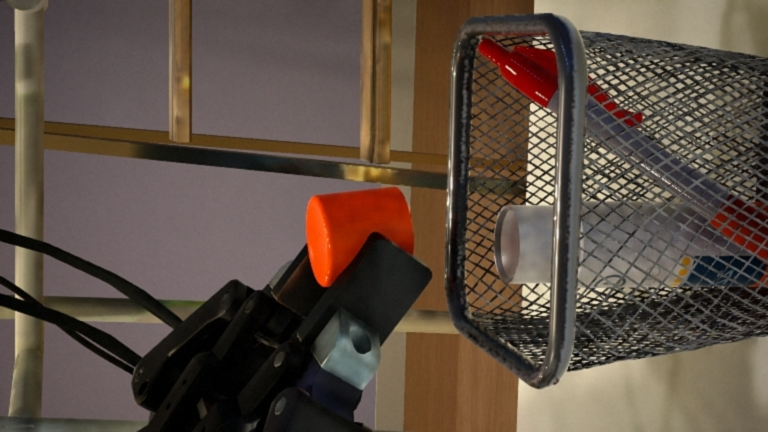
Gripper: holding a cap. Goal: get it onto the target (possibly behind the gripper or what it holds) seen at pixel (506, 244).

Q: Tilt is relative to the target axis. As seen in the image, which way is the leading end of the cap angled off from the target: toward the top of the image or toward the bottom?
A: top

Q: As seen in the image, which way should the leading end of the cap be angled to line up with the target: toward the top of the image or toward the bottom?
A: bottom

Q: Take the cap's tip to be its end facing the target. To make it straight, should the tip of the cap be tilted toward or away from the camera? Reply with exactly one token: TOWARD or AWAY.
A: TOWARD

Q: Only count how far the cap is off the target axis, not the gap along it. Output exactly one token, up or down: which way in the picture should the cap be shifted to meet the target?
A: down

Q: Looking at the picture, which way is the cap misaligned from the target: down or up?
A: Up

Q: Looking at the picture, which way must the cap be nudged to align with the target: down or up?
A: Down
